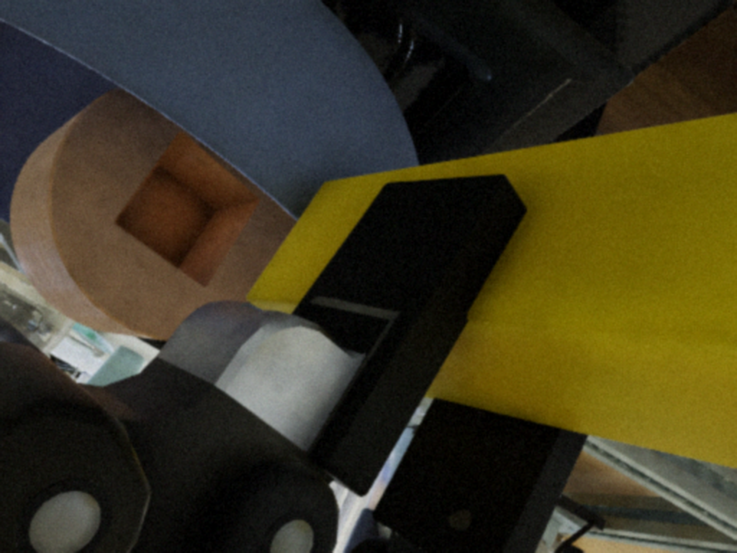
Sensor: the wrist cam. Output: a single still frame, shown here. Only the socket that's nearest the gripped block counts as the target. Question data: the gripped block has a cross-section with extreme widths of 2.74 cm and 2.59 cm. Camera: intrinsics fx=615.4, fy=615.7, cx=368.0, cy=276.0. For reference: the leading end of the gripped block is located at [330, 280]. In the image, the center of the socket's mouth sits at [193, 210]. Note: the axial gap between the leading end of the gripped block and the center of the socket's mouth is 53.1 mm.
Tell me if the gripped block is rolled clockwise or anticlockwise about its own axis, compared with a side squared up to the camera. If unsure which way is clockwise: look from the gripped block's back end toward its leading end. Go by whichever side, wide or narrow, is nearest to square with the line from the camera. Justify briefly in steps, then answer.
Across its leading end, its midline runs from [293, 340] to [365, 225]
Square to the camera, that would run from [328, 353] to [333, 208]
So it's rolled about 36° clockwise
Answer: clockwise
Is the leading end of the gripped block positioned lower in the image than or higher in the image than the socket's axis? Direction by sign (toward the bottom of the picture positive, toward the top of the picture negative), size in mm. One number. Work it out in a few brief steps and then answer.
Leading end at [330, 280], socket at [193, 210]
Gap along the axis ≈ 53.1 mm
Pushed straight in, it lands at [206, 284]
Its miss has a component of 75.7 px toward the bottom of the picture
Scale that way ≈ 3.96 px/mm
Offset = 75.7 / 3.96 = 19.1 mm
Answer: 19.1
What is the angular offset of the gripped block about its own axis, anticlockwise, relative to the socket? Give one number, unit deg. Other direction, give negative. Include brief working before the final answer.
Across its leading end, its midline runs from [293, 340] to [365, 225]
Matched to the socket, that would run from [296, 343] to [362, 223]
So it's rolled about 3° clockwise
Answer: -3
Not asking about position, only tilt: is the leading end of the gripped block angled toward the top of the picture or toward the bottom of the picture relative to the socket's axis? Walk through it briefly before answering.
Leading end at [330, 280]
50 mm back along its center line: [568, 289]
If it were straight, that would be at [566, 272]
The difference has a component of 16.4 px toward the bottom of the picture
At about 7.8 px/mm, that's 16.4 / 7.8 = 2.1 mm
Its back end leans asin(2.1 / 50) = 2° that way, so its leading end points toward the top of the picture
Answer: up
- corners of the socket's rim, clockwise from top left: [180, 130], [260, 199], [205, 288], [113, 222]
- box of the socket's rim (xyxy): [113, 130, 260, 288]
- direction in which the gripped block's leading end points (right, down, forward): [-0.65, -0.02, 0.76]
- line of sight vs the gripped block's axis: 37 degrees
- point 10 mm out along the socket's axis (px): [211, 205]
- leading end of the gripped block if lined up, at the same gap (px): [315, 179]
